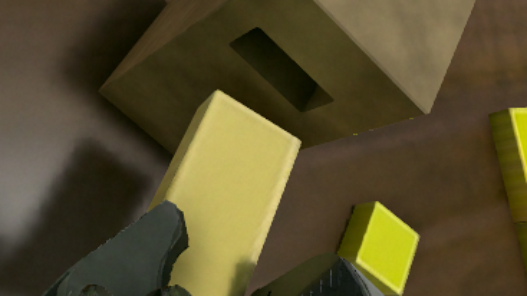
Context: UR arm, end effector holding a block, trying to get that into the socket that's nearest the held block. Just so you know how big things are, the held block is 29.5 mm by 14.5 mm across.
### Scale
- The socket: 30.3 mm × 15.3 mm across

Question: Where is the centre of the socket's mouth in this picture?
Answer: [280, 72]
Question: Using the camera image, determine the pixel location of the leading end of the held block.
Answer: [250, 123]
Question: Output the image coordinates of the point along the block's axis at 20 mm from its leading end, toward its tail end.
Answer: [225, 179]
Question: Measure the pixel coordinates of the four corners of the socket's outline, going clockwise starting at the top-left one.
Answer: [227, 44], [258, 25], [335, 100], [301, 113]
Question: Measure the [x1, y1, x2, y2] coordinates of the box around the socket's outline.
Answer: [227, 25, 335, 113]
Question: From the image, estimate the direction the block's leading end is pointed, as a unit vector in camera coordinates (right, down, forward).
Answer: [0.36, -0.76, 0.54]
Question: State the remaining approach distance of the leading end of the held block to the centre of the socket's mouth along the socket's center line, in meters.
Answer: 0.0088 m
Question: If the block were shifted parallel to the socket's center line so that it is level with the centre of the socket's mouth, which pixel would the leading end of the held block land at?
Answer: [263, 101]
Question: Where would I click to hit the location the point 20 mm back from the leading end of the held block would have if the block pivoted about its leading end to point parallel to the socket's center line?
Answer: [217, 176]
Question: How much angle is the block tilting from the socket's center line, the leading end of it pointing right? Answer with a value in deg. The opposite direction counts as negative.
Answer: -6
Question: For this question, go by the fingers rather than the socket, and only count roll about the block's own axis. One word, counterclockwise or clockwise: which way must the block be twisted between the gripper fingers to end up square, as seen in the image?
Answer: clockwise
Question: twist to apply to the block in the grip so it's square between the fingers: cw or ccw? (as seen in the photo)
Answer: cw
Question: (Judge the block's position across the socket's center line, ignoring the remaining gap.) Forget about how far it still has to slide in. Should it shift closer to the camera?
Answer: Yes
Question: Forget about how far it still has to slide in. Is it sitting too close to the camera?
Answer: No
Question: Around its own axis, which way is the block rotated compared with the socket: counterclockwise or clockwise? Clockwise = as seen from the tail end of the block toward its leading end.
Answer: counterclockwise
